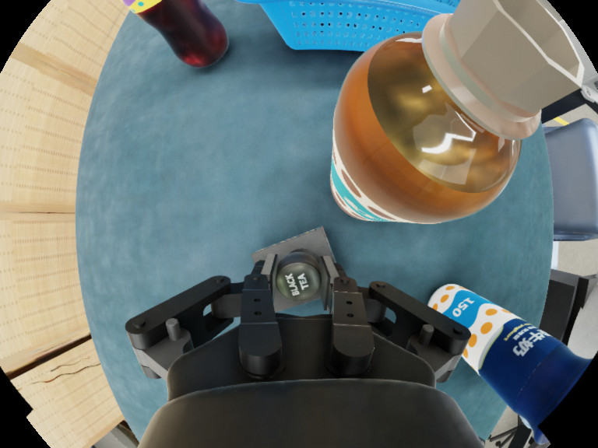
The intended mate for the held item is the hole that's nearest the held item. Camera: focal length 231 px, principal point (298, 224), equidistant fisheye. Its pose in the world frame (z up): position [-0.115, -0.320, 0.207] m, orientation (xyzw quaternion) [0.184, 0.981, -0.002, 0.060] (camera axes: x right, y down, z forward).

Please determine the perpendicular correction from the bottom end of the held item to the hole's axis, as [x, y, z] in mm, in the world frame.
[-0.1, 1.8, 0.0]
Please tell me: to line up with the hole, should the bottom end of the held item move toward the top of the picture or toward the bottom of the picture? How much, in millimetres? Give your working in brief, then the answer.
Leading end at (298, 272), hole at (302, 268)
Gap along the axis ≈ 19.5 mm
Pushed straight in, it lands at (301, 266)
Its miss has a component of 2.1 px toward the top of the picture
Scale that way ≈ 1.26 px/mm
Offset = 2.1 / 1.26 = 1.7 mm
Answer: Down, 1.7 mm
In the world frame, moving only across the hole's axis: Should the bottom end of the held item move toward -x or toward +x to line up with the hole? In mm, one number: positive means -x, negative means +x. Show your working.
Move to the right ≈ 0.8 mm, along [-0.93, 0.36, 0.00]
Move toward the bottom of the picture ≈ 1.7 mm, along [0.36, 0.93, 0.00]
x: 0.8 × -0.93 + 1.7 × 0.36 = -0.1 mm
Answer: 0.1
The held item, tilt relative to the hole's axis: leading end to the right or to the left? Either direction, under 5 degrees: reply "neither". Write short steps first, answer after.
Leading end at (298, 272)
10 mm back along its center line: (298, 278)
If it were straight, that would be at (296, 275)
The difference has a component of 1.9 px to the right
At about 1.53 px/mm, that's 1.9 / 1.53 = 1.2 mm
Its tail end leans asin(1.2 / 10) = 7° that way, so its leading end points to the left
Answer: Left
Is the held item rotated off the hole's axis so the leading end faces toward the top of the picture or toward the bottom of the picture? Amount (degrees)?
Up, 12 degrees
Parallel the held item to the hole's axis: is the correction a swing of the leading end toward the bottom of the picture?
Yes
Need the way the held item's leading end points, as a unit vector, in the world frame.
[0.04, -0.24, -0.97]
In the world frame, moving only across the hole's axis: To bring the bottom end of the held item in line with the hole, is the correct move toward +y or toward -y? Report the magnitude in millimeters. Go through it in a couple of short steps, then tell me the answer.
Move to the right ≈ 0.8 mm, along [-0.93, 0.36, 0.00]
Move toward the bottom of the picture ≈ 1.7 mm, along [0.36, 0.93, 0.00]
y: 0.8 × 0.36 + 1.7 × 0.93 = 1.9 mm
Answer: +y, 1.9 mm
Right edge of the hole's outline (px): (322, 268)
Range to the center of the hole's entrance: 18.0 cm
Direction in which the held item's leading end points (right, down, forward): [-0.01, -0.23, 0.97]
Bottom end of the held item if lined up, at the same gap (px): (299, 274)
